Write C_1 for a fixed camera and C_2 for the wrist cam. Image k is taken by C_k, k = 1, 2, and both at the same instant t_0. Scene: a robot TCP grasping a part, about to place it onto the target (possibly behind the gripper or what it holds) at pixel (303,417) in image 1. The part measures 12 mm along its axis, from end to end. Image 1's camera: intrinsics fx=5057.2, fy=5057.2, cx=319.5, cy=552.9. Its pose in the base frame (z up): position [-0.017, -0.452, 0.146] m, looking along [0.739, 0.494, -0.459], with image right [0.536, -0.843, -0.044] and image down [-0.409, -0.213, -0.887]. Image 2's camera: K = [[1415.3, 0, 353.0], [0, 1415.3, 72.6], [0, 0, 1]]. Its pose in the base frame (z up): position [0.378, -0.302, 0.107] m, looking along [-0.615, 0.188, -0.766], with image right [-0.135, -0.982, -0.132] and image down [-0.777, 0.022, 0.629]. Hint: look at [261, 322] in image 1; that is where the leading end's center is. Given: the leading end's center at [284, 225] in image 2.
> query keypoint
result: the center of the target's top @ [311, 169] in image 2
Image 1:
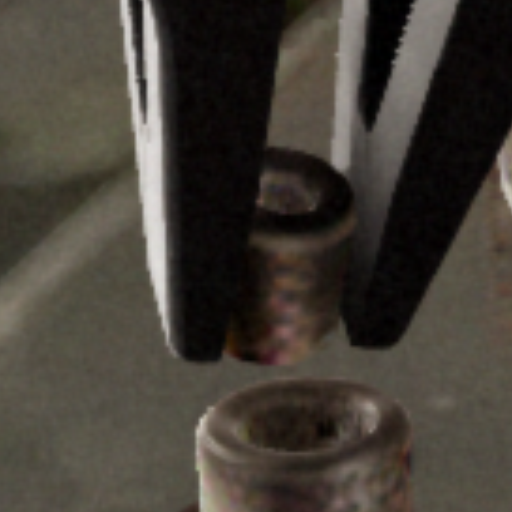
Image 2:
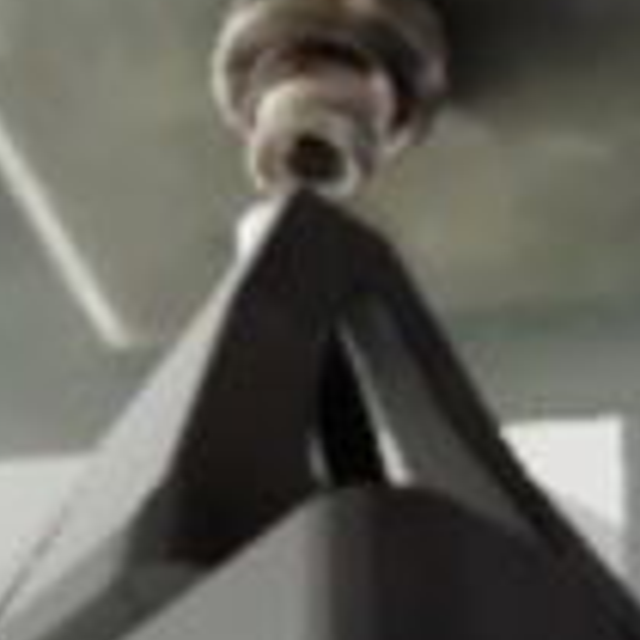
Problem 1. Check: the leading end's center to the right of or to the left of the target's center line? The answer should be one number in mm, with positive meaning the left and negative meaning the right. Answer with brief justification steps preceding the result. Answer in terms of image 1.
Leading end at [261, 322], target at [303, 417]
Gap along the axis ≈ 7.9 mm
Pushed straight on, it lands at [267, 420]
Its miss has a component of 37.0 px to the left
Scale that way ≈ 13.52 px/mm
Offset = 37.0 / 13.52 = 2.7 mm
So: 2.7
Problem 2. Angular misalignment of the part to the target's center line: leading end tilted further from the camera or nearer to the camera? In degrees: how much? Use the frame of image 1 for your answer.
Further, 14°
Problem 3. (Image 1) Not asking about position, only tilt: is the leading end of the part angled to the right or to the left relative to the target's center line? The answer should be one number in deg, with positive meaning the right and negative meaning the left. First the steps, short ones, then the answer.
Leading end at [261, 322]
10 mm back along its center line: [279, 214]
If it were straight, that would be at [254, 197]
The difference has a component of 24.1 px to the right
At about 13.86 px/mm, that's 24.1 / 13.86 = 1.7 mm
Its back end leans asin(1.7 / 10) = 10° that way, so its leading end points to the left
So: -10
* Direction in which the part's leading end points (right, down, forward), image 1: [-0.14, 0.75, 0.65]
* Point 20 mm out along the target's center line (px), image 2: [283, 291]
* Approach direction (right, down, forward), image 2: [0.13, -0.63, 0.77]
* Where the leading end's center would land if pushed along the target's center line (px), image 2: [295, 179]
